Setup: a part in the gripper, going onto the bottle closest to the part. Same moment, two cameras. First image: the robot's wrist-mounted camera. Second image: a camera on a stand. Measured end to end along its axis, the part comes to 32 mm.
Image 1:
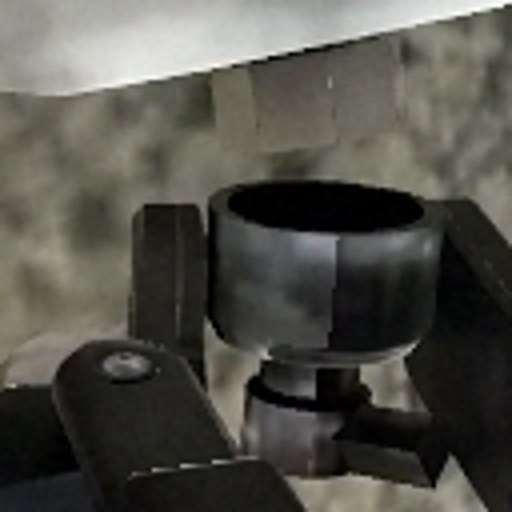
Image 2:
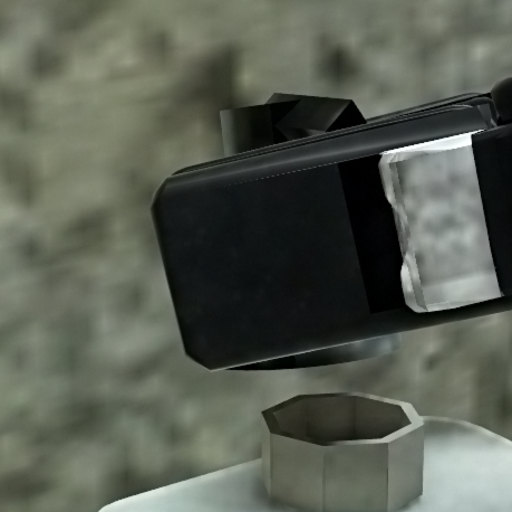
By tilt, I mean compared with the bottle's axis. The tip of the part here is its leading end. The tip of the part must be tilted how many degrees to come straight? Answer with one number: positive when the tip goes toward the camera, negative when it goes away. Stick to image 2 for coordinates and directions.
-13°
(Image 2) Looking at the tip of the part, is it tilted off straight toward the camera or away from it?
Toward
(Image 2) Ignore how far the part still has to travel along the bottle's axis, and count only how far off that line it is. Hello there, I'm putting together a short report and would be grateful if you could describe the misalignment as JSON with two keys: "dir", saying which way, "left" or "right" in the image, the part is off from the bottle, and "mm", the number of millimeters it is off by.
{"dir": "left", "mm": 4.6}
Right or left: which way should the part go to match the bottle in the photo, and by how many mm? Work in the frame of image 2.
Right, 4.6 mm
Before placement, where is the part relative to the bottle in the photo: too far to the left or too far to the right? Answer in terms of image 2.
It's too far to the left.
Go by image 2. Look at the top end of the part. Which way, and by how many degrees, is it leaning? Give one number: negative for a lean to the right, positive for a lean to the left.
+7°
